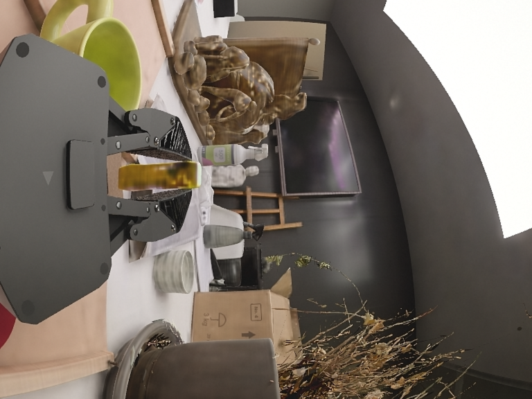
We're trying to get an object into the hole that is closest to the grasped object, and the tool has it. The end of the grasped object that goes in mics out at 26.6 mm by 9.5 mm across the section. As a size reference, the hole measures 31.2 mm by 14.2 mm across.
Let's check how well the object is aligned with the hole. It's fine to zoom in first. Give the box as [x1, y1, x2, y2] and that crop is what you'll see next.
[60, 110, 210, 260]
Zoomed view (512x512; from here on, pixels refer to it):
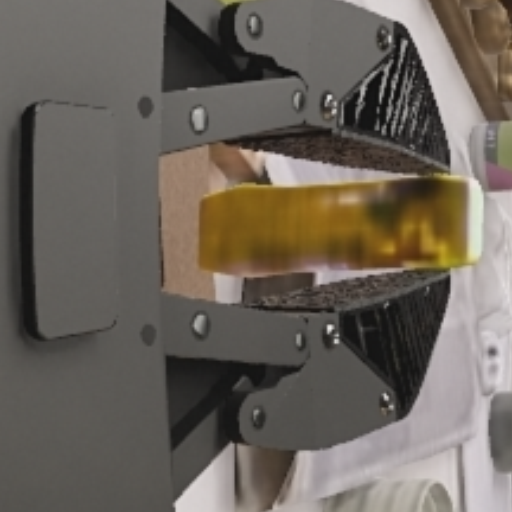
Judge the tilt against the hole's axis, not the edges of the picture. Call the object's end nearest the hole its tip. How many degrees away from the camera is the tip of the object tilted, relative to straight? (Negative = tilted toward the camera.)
11°
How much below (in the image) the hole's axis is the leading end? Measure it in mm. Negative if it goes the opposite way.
-1
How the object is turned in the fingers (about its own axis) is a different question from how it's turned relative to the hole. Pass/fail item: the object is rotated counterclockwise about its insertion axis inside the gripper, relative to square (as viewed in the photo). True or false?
False
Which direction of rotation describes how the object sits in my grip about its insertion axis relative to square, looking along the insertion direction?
Clockwise
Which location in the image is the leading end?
(205, 233)
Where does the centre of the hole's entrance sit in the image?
(149, 240)
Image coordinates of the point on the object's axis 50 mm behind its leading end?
(335, 225)
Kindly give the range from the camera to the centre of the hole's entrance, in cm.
26.3 cm
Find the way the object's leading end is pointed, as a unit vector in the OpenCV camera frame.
[-0.99, 0.00, 0.14]
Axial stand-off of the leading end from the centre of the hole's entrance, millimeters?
21 mm
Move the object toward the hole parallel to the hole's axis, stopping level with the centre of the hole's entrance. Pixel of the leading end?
(152, 238)
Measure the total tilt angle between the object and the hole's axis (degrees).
11°
